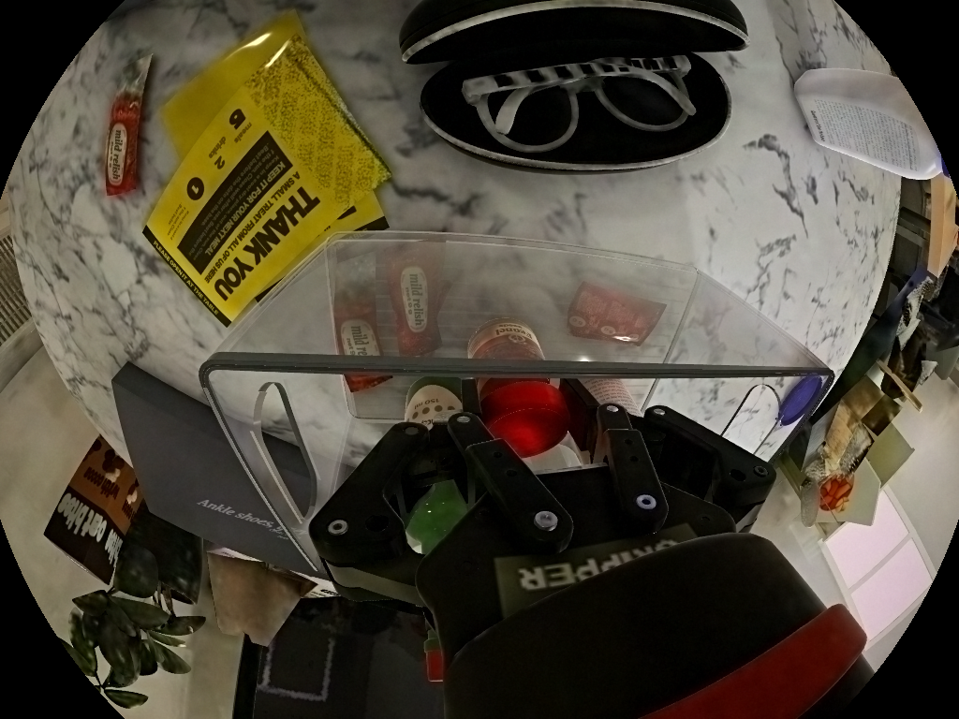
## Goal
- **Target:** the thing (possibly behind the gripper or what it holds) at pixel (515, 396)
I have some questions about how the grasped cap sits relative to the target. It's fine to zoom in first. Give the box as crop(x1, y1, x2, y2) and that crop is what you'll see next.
crop(430, 320, 600, 490)
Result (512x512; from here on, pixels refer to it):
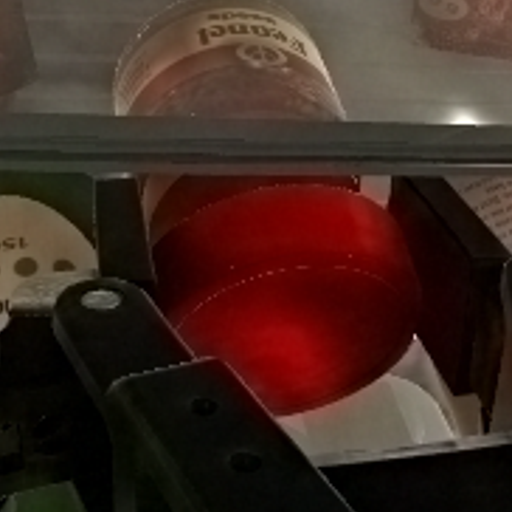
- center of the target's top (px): [257, 231]
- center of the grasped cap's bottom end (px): [271, 280]
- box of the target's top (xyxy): [147, 143, 363, 309]
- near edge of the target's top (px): [234, 147]
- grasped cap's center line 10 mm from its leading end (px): [283, 331]
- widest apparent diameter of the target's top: 221 px
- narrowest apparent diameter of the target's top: 160 px
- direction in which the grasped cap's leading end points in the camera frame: [-0.12, -0.67, 0.73]
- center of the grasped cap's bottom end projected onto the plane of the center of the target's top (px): [249, 198]

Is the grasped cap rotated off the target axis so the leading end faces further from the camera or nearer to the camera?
nearer

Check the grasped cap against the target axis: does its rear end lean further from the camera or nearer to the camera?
further

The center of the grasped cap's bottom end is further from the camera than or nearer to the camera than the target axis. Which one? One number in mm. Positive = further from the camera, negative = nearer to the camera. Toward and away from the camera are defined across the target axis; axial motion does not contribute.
-8.2

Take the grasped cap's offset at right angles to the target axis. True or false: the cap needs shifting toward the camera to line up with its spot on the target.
False
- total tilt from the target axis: 7°
